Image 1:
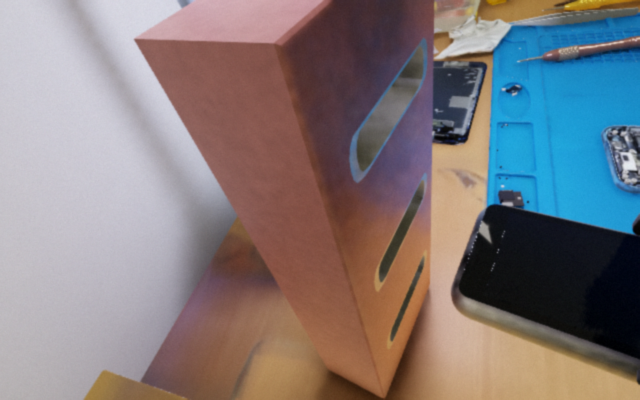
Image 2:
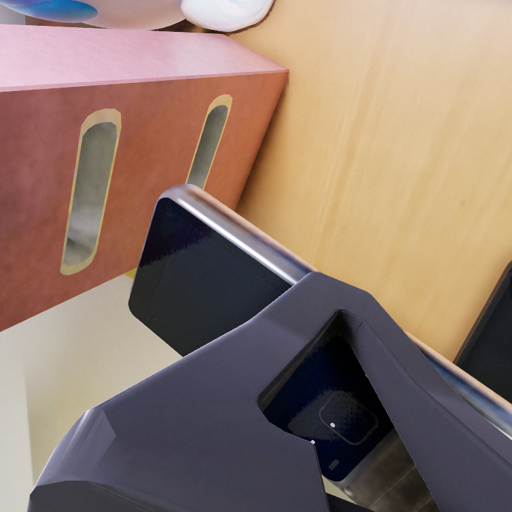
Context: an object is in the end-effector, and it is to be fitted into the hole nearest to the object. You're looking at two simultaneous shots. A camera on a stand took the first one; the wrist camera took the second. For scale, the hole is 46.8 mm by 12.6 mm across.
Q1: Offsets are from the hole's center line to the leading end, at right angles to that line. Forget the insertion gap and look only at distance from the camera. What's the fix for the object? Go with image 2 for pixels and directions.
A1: Move it toward the camera.
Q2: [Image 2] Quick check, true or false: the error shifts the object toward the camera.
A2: False
